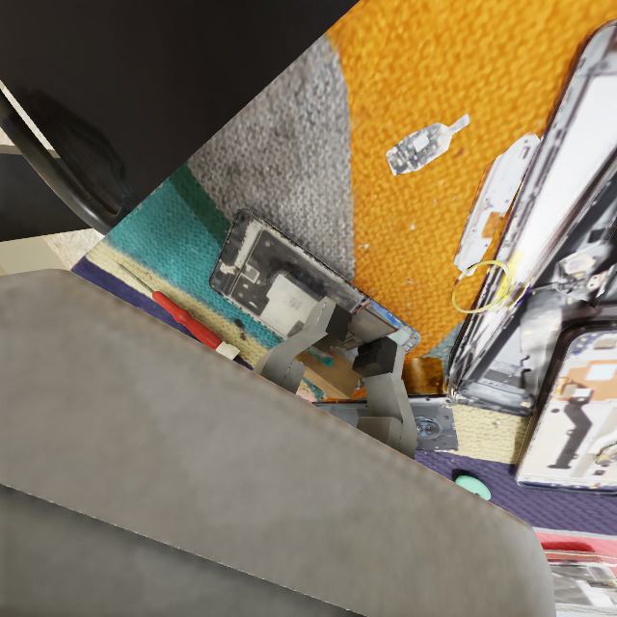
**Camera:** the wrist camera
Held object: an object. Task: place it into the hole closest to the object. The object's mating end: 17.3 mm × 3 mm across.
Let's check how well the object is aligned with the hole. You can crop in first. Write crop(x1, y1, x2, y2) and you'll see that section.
crop(240, 270, 370, 400)
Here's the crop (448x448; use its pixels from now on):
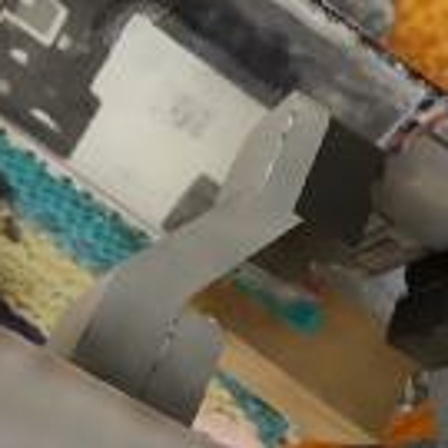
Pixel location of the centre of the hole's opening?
(270, 290)
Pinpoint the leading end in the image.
(255, 280)
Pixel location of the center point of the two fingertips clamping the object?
(408, 185)
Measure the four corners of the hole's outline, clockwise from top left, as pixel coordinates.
(237, 252), (314, 310), (303, 329), (225, 271)
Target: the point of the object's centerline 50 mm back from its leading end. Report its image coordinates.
(426, 198)
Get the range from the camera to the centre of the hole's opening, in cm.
15.9 cm
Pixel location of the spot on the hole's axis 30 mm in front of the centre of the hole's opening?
(335, 263)
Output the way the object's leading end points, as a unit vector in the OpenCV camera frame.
[-0.44, 0.37, 0.82]
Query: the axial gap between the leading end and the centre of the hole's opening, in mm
4.5 mm
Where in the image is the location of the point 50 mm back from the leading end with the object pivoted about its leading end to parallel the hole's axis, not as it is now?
(382, 218)
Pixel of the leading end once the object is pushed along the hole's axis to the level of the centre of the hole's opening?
(248, 283)
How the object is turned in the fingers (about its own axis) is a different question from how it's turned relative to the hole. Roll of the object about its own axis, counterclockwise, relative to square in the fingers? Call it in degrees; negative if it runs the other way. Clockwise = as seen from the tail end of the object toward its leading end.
-1
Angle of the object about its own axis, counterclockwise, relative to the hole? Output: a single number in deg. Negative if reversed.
7
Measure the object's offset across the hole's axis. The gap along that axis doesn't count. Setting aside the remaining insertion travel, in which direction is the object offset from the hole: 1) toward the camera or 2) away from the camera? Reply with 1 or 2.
1
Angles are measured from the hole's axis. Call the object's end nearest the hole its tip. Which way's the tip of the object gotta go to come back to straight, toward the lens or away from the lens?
Away
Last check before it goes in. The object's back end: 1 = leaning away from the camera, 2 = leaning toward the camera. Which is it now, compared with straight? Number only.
1
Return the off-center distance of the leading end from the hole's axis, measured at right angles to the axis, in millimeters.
4.7 mm
